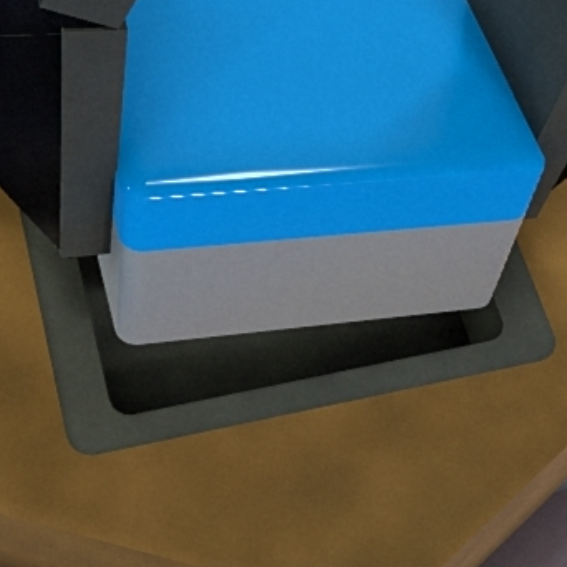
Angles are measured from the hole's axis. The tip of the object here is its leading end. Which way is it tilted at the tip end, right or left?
left
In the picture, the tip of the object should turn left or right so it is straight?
right
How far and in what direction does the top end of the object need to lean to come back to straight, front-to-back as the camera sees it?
8° toward the camera
